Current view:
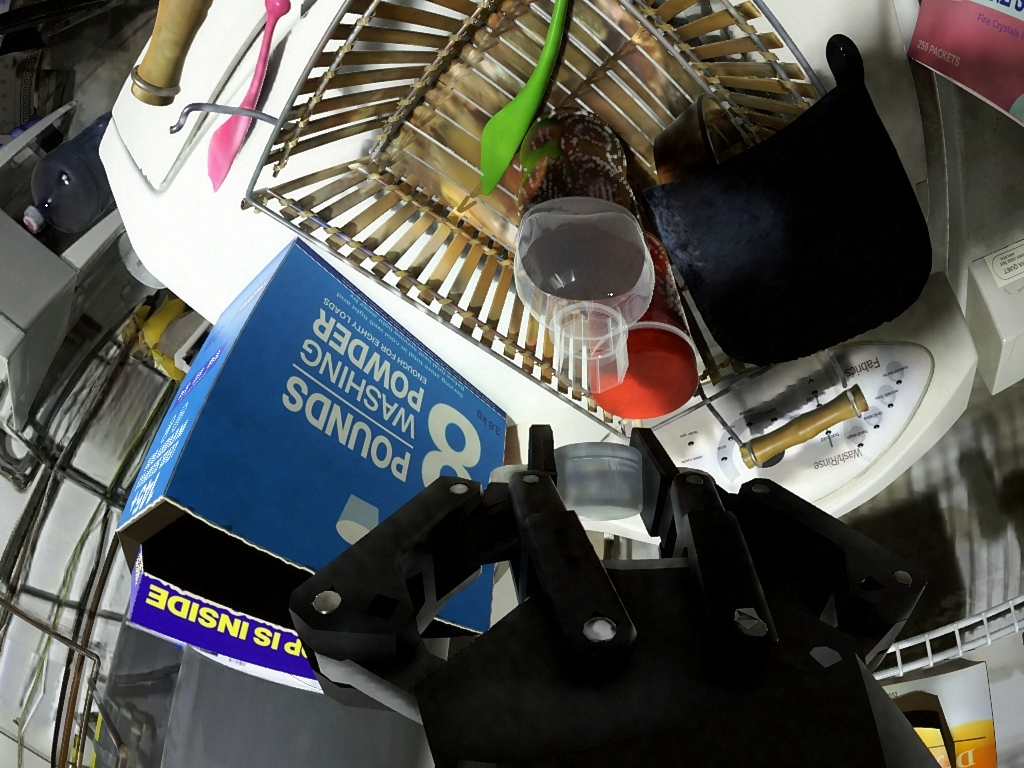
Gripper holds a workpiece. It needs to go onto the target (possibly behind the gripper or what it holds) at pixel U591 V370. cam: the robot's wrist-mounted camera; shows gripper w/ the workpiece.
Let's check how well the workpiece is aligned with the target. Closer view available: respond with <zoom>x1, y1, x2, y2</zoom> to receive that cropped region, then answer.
<zoom>430, 280, 680, 530</zoom>
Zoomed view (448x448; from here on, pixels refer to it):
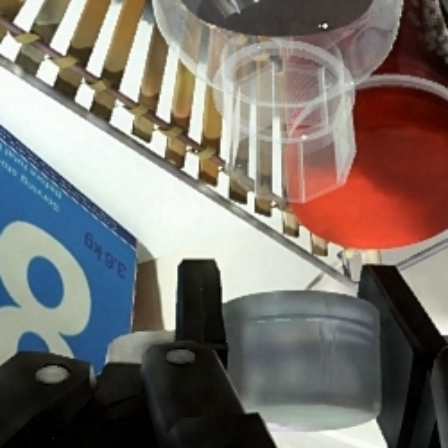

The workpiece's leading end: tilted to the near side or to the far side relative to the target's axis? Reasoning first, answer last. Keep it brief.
Leading end at [295, 316]
10 mm back along its center line: [296, 369]
If it were straight, that would be at [296, 364]
The difference has a component of 6.2 px to the far side
At about 2.59 px/mm, that's 6.2 / 2.59 = 2.4 mm
Its back end leans asin(2.4 / 10) = 14° that way, so its leading end points to the near side
Final answer: Near side

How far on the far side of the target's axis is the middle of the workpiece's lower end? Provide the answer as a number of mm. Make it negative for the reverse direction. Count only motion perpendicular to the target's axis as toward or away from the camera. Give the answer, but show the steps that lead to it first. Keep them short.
Leading end at [295, 316], target at [289, 162]
Gap along the axis ≈ 31.3 mm
Pushed straight on, it lands at [291, 185]
Its miss has a component of 22.9 px to the far side
Scale that way ≈ 3.22 px/mm
Offset = 22.9 / 3.22 = 7.1 mm
Final answer: 7.1

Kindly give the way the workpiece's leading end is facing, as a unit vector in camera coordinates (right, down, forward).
[0.05, -0.90, 0.43]

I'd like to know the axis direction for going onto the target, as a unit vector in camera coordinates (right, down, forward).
[0.08, -0.77, 0.63]

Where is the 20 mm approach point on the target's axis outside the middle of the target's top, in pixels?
[291, 244]

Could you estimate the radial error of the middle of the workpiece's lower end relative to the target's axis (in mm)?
7.1
